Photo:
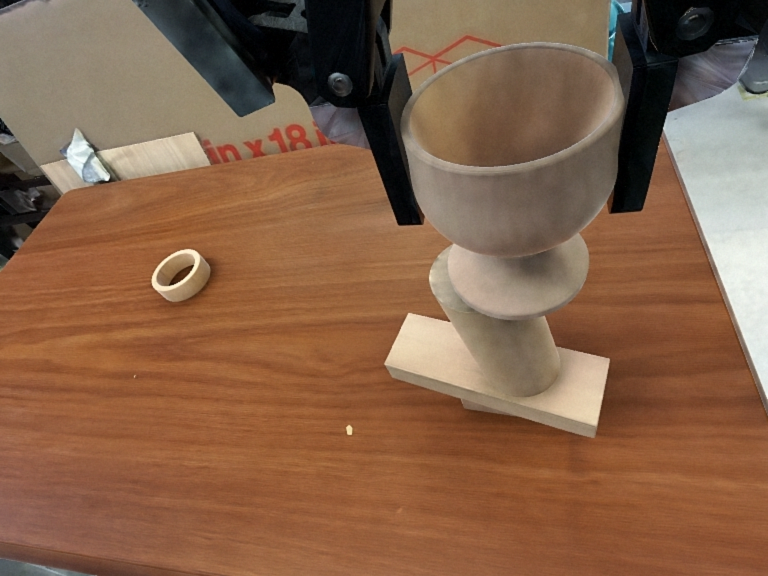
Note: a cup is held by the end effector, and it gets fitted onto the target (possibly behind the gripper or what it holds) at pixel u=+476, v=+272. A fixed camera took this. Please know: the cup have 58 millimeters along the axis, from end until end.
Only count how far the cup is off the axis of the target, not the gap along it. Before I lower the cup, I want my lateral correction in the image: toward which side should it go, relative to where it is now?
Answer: The left.
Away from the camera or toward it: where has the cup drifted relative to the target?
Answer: Toward it
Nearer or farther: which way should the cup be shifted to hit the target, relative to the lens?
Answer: Farther
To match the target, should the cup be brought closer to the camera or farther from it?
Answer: Farther
